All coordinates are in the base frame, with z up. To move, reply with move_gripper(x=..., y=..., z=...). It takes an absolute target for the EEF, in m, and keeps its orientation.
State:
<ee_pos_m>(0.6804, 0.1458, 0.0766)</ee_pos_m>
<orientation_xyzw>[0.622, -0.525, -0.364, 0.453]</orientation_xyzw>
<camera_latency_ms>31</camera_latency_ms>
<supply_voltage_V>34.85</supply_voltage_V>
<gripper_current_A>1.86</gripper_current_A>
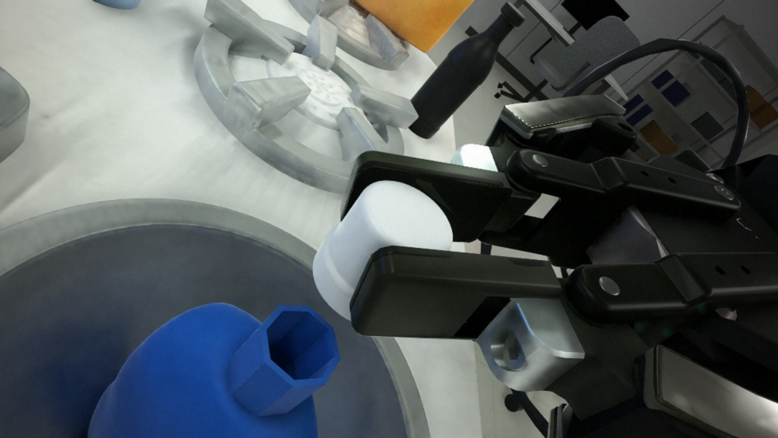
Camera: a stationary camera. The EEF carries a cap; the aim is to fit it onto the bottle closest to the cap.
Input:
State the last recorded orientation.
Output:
[0.622, -0.525, -0.364, 0.453]

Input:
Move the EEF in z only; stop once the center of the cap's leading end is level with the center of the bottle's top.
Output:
move_gripper(x=0.6804, y=0.1458, z=0.0635)
